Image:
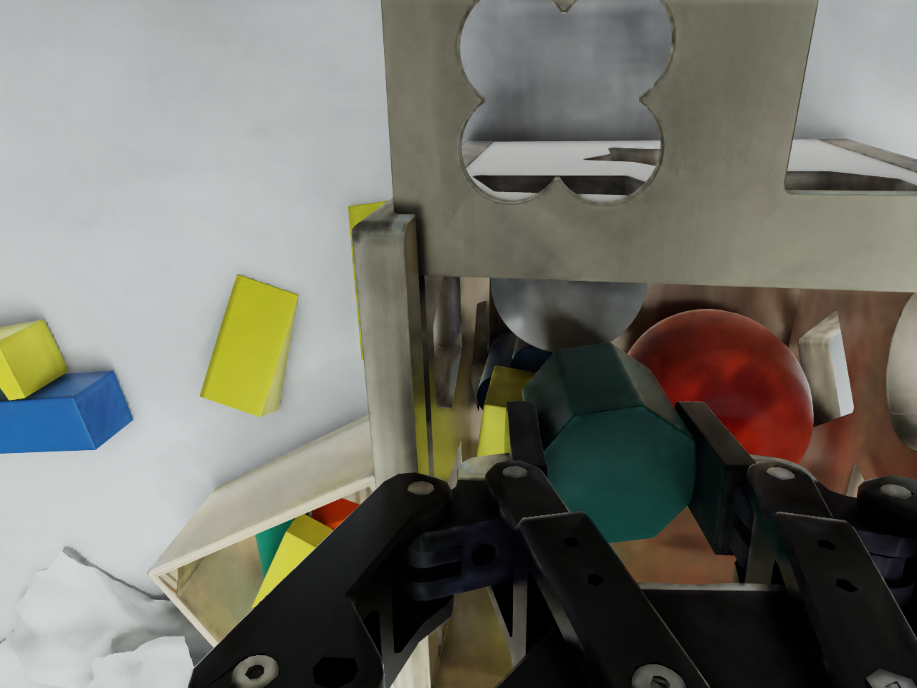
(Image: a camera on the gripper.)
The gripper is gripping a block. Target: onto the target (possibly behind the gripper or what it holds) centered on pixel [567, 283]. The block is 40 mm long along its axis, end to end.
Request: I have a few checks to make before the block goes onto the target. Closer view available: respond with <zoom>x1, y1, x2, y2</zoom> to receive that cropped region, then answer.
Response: <zoom>300, 230, 740, 670</zoom>
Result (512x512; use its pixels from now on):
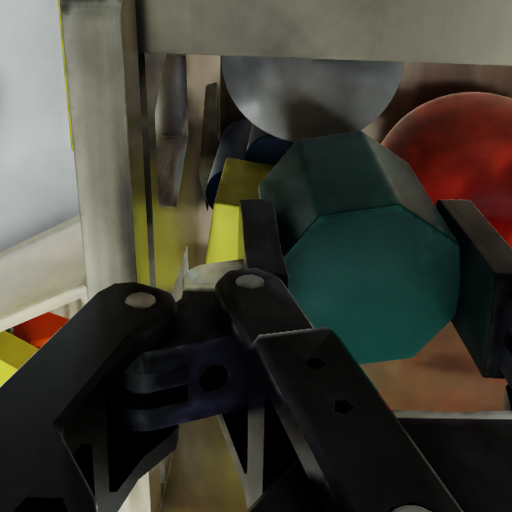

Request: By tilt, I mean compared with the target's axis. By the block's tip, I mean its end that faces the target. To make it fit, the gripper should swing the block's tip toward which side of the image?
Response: Right

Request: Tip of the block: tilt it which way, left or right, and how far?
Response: 8° to the right

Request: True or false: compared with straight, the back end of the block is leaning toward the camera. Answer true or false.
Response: true

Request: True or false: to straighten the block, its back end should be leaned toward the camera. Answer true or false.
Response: false

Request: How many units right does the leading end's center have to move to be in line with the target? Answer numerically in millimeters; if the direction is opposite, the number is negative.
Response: -7

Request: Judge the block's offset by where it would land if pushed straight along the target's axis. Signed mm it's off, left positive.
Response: -7 mm

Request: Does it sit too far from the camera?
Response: Yes.

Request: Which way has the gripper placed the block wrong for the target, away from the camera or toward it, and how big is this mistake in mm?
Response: Away from the camera, 27 mm.
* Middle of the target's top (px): [310, 61]
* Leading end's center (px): [336, 201]
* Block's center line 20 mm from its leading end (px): [349, 240]
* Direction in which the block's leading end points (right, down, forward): [0.03, -0.36, 0.93]
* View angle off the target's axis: 18°
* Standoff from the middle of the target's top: 31 mm
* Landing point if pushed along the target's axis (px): [334, 149]
